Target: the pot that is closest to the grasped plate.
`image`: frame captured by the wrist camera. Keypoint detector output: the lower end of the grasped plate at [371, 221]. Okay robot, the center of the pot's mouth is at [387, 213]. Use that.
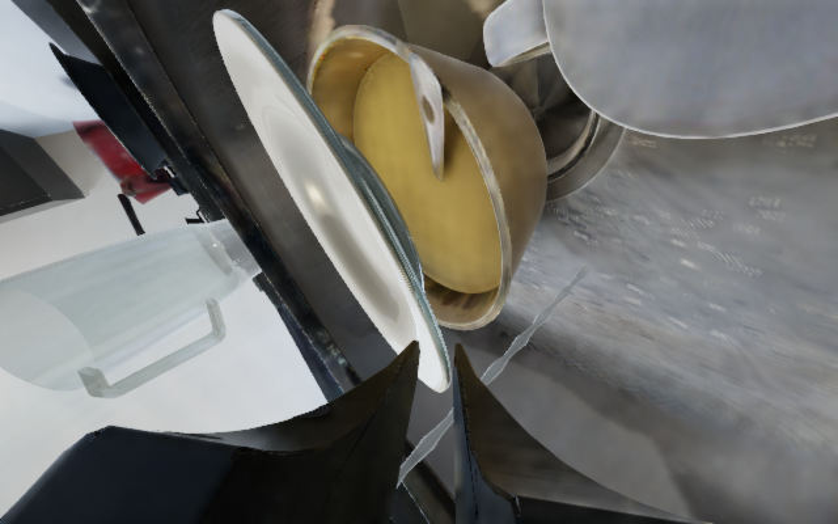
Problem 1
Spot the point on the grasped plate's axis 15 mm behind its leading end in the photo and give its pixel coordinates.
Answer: [352, 232]
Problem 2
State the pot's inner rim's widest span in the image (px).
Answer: 310 px
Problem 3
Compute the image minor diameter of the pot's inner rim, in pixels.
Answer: 143 px
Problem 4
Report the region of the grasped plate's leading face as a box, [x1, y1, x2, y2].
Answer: [323, 129, 425, 294]
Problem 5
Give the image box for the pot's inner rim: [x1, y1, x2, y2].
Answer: [312, 38, 499, 324]
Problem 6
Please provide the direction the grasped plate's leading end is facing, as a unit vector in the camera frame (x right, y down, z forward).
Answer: [0.79, -0.52, 0.33]
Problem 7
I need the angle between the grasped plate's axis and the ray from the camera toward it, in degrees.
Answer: 75°
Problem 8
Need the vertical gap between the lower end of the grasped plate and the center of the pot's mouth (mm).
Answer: 14.4 mm
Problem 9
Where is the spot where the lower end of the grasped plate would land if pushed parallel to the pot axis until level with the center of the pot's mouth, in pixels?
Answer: [388, 212]
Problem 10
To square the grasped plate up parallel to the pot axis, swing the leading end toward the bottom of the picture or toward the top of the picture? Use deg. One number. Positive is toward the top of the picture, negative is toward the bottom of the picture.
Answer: -1
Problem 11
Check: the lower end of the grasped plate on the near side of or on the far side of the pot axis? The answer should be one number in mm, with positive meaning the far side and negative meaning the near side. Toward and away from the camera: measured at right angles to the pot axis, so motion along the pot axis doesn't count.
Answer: -2.5
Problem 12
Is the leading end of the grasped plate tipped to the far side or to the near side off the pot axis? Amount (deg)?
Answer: near side, 7°
